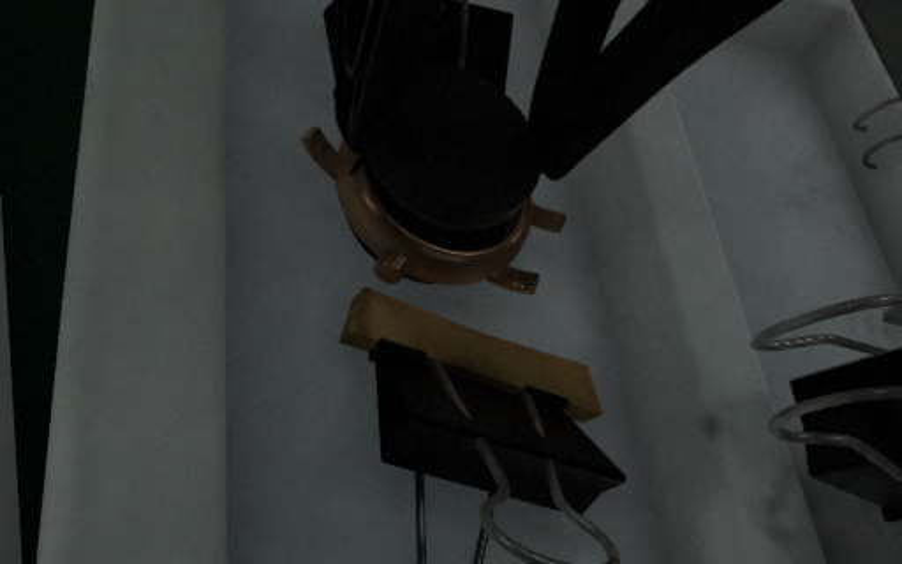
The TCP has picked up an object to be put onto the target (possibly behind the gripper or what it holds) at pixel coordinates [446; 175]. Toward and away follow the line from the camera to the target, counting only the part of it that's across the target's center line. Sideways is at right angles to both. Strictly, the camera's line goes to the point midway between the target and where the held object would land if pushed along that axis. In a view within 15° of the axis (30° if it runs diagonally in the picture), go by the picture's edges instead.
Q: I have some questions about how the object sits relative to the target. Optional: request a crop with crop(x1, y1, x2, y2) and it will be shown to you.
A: crop(270, 0, 690, 420)
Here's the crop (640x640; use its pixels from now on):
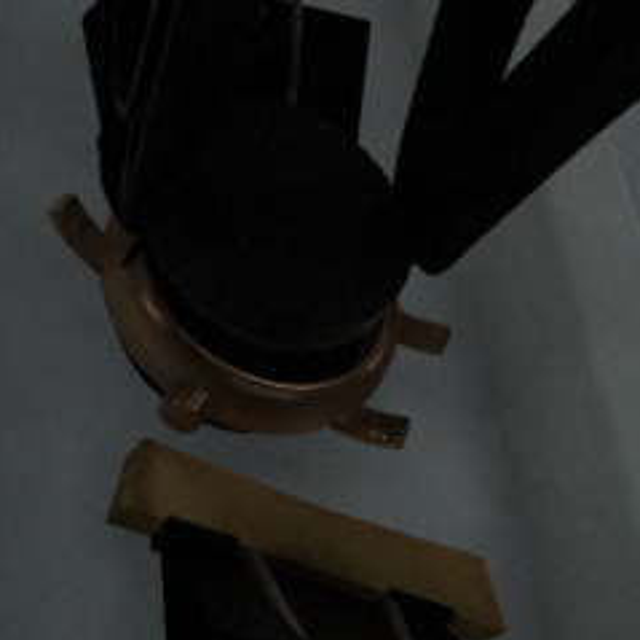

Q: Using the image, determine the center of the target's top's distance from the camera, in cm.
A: 16.3 cm

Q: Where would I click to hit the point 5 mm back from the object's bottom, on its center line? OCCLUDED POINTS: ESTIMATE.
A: (285, 213)

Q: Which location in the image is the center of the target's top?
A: (269, 267)

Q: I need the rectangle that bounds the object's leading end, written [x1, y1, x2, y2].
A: [142, 131, 385, 352]

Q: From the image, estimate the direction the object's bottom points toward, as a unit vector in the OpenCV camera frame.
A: [-0.41, 0.47, 0.78]

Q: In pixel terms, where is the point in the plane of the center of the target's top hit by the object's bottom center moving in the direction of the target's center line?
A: (255, 255)

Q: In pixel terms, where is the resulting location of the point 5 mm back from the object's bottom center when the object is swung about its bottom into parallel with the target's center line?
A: (285, 214)

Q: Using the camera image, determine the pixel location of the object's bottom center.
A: (268, 237)

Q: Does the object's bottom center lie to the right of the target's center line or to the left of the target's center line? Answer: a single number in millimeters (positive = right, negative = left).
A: -2.3

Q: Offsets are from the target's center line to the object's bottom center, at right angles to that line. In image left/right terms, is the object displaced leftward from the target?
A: Yes

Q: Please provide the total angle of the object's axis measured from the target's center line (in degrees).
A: 1
